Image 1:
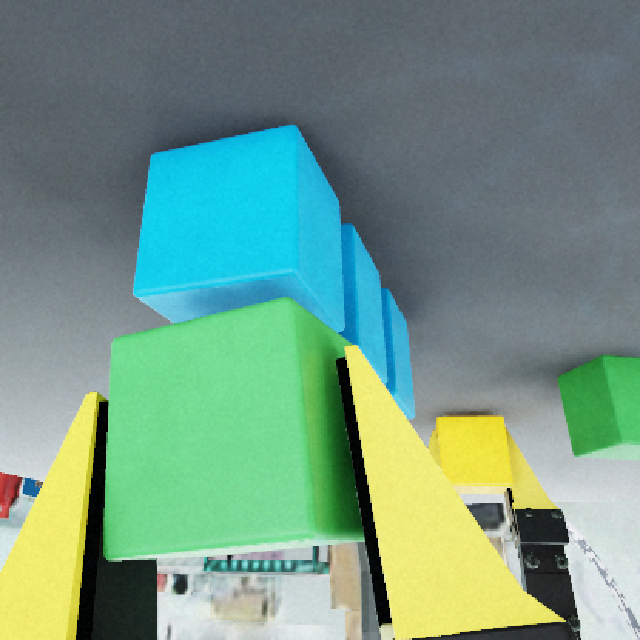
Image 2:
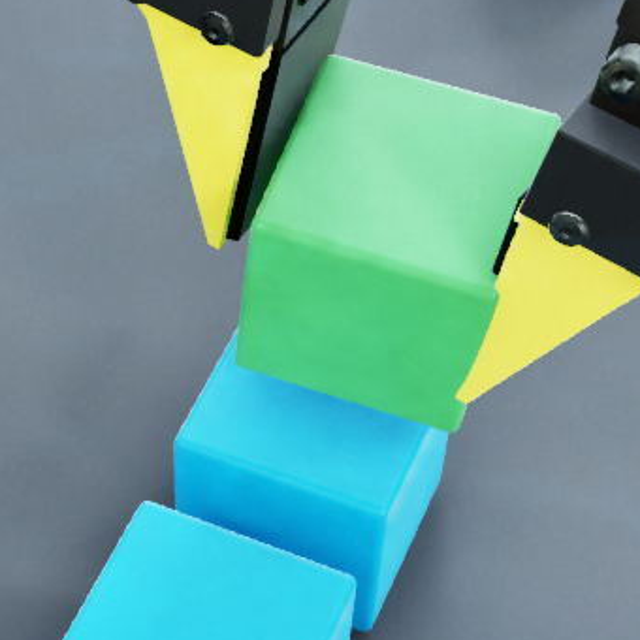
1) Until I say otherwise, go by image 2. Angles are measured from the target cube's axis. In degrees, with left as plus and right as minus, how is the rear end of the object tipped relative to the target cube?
-3.7°
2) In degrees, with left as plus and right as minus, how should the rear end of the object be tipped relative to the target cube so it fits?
+3.7°
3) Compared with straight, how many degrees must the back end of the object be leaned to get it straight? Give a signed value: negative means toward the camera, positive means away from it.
+4.1°
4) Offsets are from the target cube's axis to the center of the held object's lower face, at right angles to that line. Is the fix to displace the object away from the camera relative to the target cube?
No
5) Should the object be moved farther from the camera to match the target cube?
No
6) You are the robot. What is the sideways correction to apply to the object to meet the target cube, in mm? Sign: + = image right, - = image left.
-6.4 mm
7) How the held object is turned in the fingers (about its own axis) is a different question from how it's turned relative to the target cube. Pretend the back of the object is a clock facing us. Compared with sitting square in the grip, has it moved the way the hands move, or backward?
It has moved backward, 12.3°.
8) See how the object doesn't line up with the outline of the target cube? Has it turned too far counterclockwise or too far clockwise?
counterclockwise
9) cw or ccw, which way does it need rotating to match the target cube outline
cw
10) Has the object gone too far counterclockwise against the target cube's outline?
Yes
